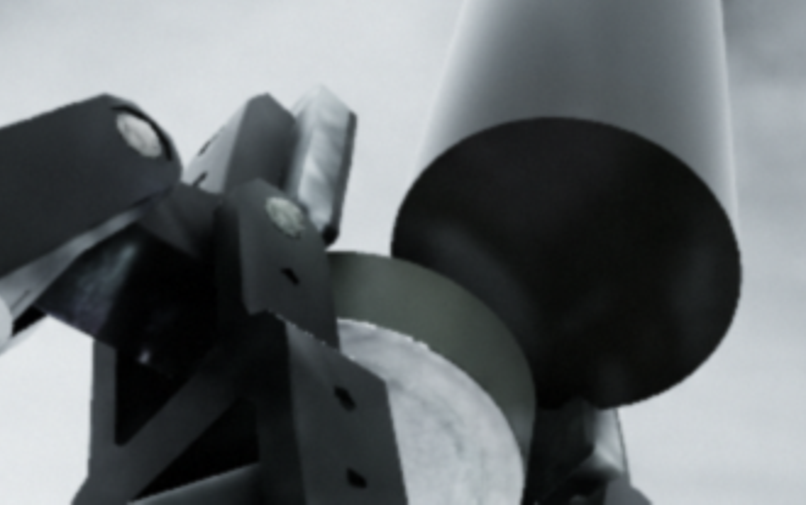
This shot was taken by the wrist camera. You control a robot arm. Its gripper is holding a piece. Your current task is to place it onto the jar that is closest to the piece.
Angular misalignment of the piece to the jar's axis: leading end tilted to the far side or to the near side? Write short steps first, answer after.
Leading end at (368, 385)
10 mm back along its center line: (350, 445)
If it were straight, that would be at (351, 440)
The difference has a component of 5.2 px to the far side
At about 6.71 px/mm, that's 5.2 / 6.71 = 0.8 mm
Its back end leans asin(0.8 / 10) = 5° that way, so its leading end points to the near side
Answer: Near side
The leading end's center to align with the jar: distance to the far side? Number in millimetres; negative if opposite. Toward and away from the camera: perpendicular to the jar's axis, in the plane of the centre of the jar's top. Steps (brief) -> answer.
Leading end at (368, 385), jar at (561, 271)
Gap along the axis ≈ 3.0 mm
Pushed straight on, it lands at (372, 369)
Its miss has a component of 137.8 px to the far side
Scale that way ≈ 6.83 px/mm
Offset = 137.8 / 6.83 = 20.2 mm
Answer: -20.2
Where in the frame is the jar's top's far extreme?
(528, 407)
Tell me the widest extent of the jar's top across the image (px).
352
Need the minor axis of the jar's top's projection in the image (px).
289
